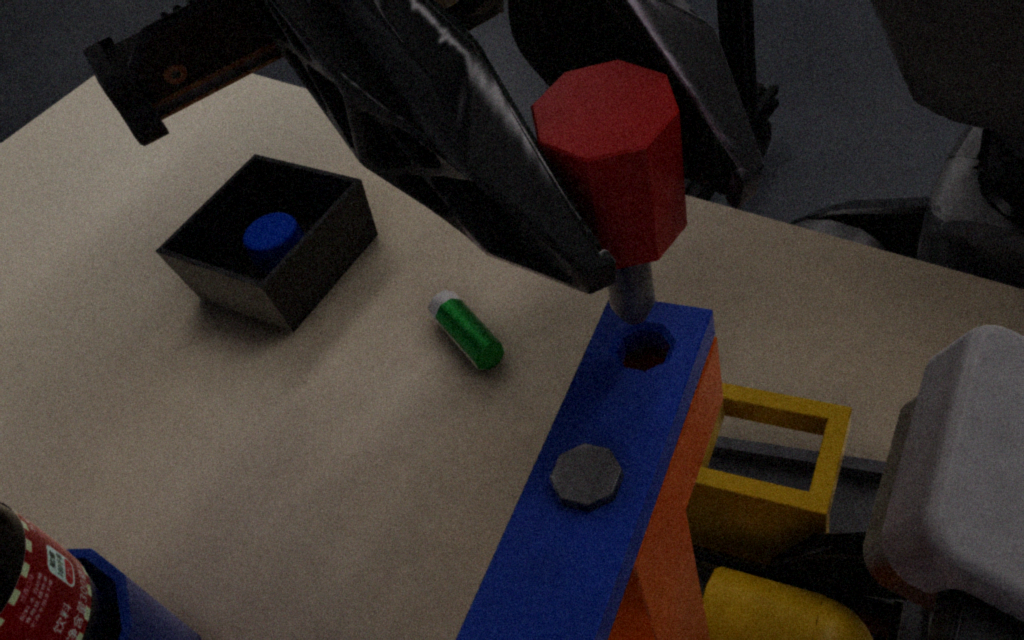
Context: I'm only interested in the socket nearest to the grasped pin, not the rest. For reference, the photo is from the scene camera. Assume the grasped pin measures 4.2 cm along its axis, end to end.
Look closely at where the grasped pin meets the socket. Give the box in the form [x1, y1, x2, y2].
[490, 160, 730, 400]
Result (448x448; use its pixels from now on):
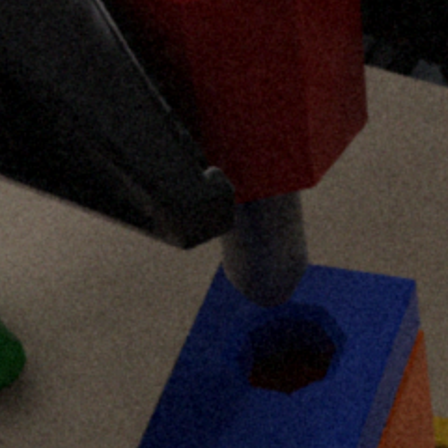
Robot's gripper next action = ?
Tilt the grasped pin's top 5° away from the camera, pivoting on its lower end. Then slide it straight in.
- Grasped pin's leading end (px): (269, 289)
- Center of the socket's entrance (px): (284, 346)
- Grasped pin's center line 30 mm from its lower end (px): (230, 34)
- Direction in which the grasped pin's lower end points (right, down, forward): [0.20, 0.59, 0.78]
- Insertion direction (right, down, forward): [0.23, 0.65, 0.72]
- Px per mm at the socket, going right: 11.6
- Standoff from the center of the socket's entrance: 7.7 mm
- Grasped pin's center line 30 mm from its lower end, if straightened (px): (212, 13)
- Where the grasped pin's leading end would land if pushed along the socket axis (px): (281, 347)
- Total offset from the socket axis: 0.2 mm
